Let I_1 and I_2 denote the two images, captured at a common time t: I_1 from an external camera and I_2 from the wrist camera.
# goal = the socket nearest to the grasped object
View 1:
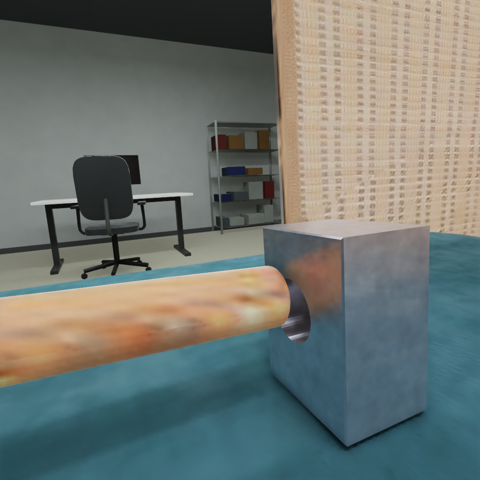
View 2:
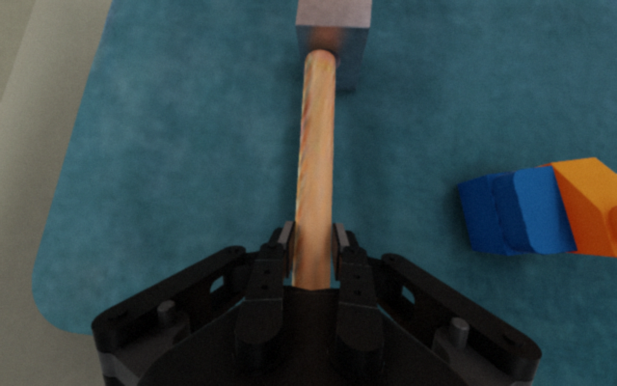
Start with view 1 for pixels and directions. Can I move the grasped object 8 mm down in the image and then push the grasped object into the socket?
Not yet. Swing the grasped object's back end 5 degrees away from the camera, pivoting on its leading end. Then make that move, and guide it straight in.
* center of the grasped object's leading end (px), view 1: [273, 295]
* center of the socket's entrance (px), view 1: [290, 311]
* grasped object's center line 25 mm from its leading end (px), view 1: [220, 304]
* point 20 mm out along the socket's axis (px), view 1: [248, 321]
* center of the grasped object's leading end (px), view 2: [320, 61]
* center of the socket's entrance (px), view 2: [324, 61]
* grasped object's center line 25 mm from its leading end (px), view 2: [319, 87]
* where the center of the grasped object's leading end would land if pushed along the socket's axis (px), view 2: [320, 55]
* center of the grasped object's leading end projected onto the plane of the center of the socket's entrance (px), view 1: [285, 293]
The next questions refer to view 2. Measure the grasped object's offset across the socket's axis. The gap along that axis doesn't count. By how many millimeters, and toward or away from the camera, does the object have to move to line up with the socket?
7 mm away from the camera.
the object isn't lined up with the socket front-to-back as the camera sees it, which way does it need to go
back, away from the camera
